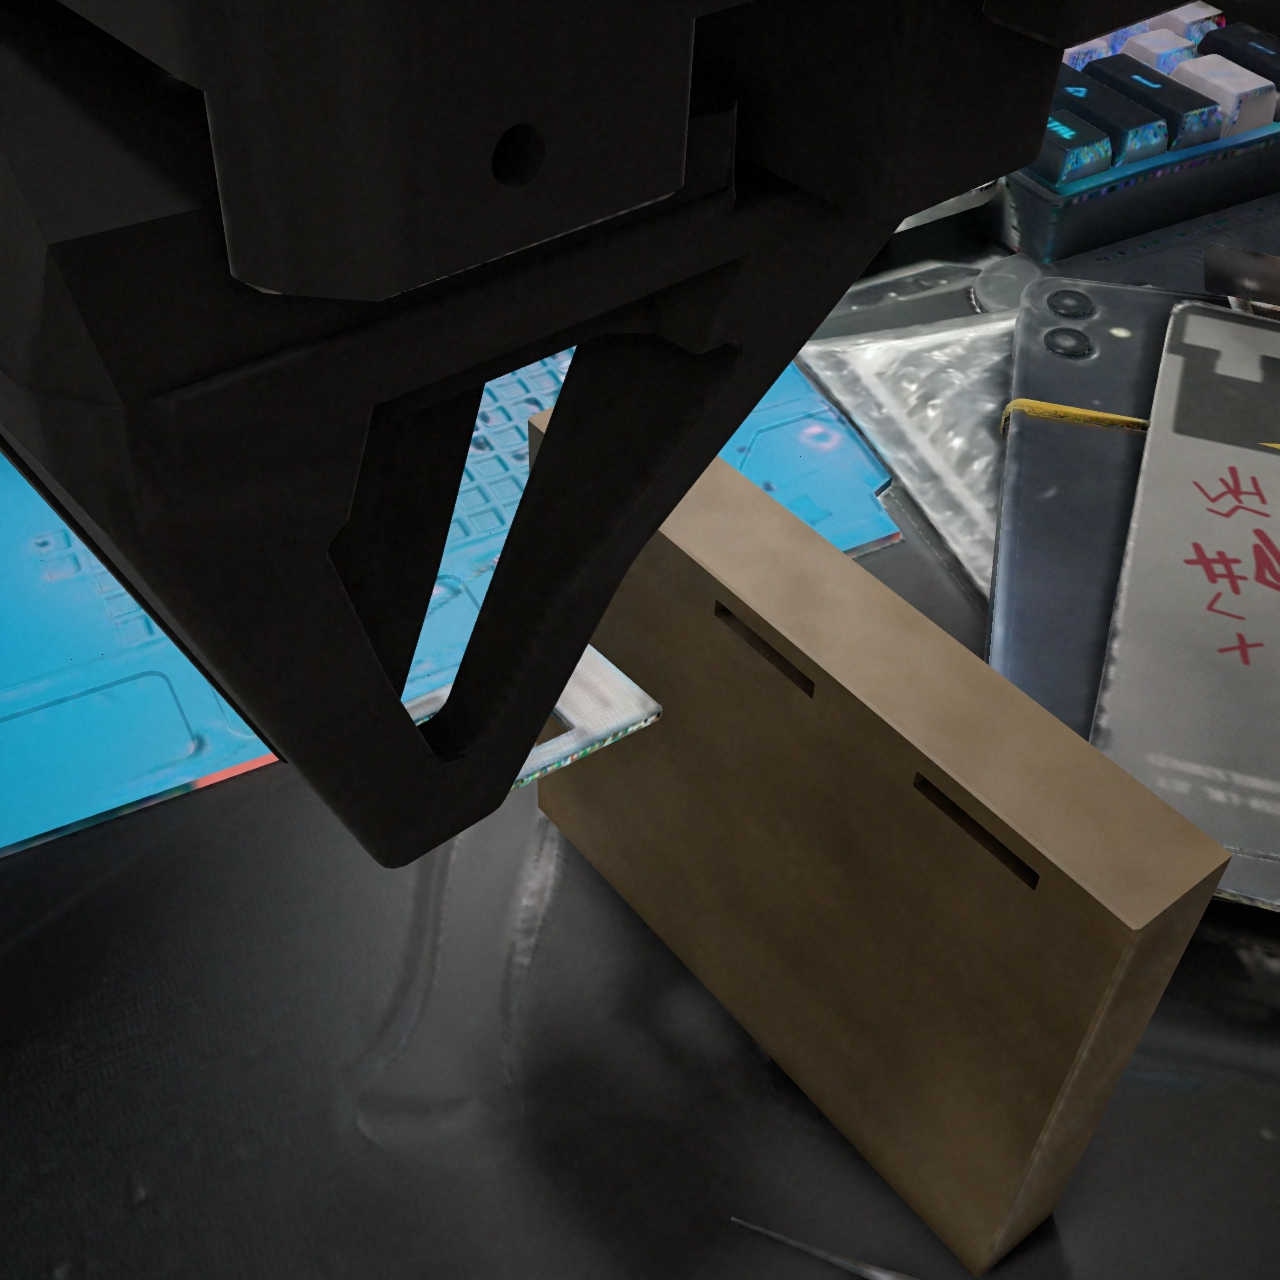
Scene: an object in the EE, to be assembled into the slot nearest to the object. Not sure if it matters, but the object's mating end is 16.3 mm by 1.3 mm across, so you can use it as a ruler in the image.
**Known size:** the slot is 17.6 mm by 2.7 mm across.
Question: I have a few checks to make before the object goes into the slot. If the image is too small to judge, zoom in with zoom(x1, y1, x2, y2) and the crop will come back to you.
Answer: zoom(480, 470, 870, 860)
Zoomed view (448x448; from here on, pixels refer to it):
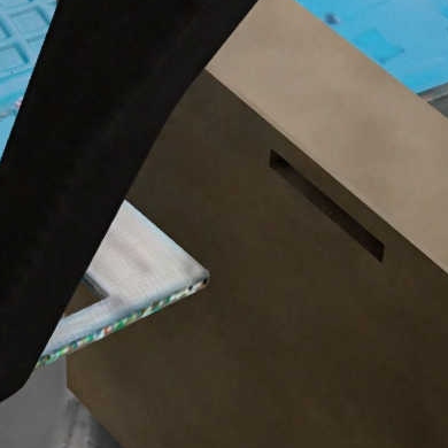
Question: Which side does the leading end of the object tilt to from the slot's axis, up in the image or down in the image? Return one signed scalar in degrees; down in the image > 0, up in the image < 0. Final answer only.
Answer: 5
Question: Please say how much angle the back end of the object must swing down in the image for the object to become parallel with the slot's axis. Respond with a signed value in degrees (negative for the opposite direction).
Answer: 5
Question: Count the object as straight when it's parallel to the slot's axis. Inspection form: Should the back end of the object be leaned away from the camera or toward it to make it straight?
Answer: The back end should be leaned 8° away from the camera.
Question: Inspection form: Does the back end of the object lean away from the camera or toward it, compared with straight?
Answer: The back end leans 8° toward the camera.
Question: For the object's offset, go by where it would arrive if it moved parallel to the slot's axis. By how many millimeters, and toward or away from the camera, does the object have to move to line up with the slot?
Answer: 3.1 mm toward the camera.
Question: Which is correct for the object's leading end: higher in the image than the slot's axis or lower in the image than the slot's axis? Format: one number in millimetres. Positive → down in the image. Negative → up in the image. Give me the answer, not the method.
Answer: -5.5
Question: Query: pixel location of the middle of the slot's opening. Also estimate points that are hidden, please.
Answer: (325, 204)
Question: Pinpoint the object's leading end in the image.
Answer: (161, 233)
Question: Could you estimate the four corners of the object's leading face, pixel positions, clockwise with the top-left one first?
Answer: (114, 185), (213, 274), (210, 284), (112, 195)
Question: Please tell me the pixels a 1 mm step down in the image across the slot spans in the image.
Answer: 9.7
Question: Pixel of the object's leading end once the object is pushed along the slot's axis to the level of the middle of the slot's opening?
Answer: (286, 165)
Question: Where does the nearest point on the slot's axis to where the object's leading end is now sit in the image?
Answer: (200, 275)
